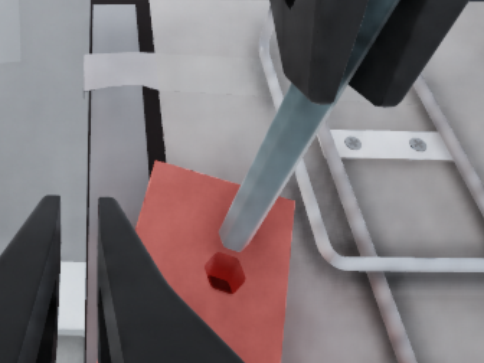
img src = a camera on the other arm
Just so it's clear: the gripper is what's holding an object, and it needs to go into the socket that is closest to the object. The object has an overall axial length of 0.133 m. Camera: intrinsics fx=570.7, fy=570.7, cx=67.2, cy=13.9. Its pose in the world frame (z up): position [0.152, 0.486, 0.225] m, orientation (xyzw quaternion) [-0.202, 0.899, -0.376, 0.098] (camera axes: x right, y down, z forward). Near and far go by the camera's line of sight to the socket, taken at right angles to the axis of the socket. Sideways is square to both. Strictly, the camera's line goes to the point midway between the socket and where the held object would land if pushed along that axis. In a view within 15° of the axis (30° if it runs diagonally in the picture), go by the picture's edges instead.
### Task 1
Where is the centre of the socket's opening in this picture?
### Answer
(224, 272)
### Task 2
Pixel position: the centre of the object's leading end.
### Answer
(233, 237)
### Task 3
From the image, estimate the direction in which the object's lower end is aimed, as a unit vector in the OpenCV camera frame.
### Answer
[0.01, 0.66, 0.75]
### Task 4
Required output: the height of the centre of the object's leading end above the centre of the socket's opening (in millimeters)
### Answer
9 mm
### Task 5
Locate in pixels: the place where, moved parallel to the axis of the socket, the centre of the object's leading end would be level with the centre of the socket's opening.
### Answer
(228, 251)
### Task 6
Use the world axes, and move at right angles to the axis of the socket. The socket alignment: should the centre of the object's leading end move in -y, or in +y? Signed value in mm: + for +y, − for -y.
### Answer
7
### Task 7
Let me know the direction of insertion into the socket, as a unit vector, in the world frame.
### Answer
[0.00, 0.00, -1.00]
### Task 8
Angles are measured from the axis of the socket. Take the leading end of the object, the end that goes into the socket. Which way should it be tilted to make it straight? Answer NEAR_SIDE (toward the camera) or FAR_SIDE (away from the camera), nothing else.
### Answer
NEAR_SIDE
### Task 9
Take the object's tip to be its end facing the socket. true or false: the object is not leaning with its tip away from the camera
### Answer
false
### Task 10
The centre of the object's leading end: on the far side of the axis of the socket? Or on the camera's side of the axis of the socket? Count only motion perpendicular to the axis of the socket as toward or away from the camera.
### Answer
far side
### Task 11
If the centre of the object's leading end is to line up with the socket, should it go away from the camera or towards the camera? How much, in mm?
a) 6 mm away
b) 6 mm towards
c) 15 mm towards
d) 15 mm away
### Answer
b
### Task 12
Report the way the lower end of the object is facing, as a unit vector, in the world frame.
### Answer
[0.04, -0.06, -1.00]
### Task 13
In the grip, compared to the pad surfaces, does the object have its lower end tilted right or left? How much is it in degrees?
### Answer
0°
